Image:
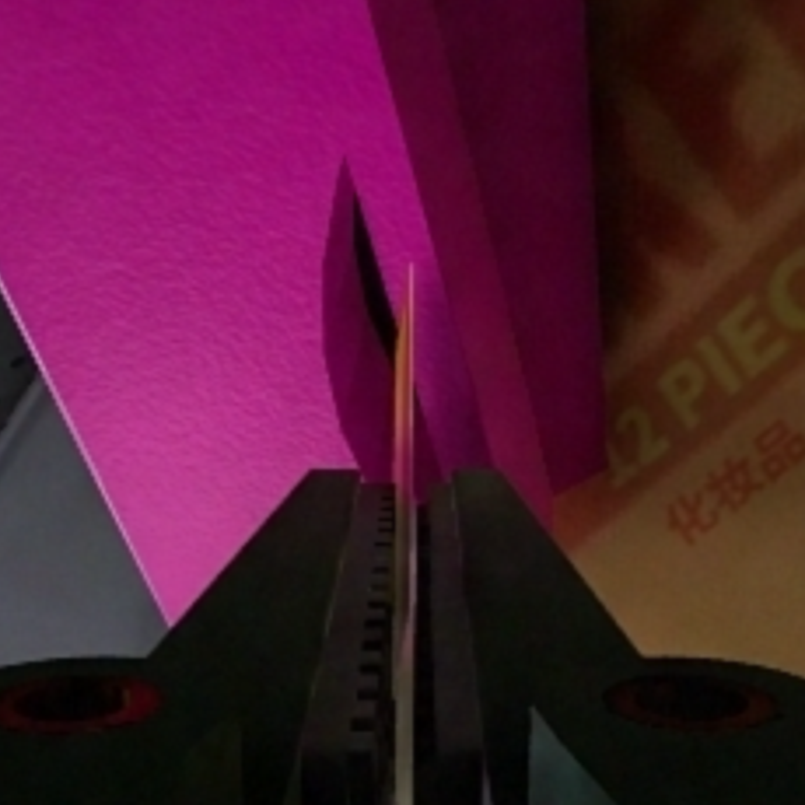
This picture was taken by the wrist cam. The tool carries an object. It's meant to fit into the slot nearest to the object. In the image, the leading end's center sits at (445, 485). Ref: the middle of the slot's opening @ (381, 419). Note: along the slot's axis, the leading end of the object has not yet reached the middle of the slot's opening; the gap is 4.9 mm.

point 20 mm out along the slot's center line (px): (363, 515)
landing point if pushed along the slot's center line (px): (447, 463)
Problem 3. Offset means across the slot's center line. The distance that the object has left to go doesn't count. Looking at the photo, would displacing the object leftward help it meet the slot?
Yes
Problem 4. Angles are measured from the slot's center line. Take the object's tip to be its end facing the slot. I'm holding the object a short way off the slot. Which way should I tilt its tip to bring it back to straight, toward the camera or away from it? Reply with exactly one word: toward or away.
away
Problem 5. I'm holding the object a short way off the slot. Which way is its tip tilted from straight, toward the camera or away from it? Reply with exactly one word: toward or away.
toward
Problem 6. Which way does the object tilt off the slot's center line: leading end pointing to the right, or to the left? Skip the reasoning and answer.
left
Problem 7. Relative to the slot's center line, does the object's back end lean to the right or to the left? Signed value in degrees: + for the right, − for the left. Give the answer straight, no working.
4.6
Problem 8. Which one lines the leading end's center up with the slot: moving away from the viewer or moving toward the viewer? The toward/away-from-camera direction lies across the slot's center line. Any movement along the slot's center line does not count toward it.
toward
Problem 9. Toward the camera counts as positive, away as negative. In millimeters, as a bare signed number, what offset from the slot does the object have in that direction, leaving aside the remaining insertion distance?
-4.0
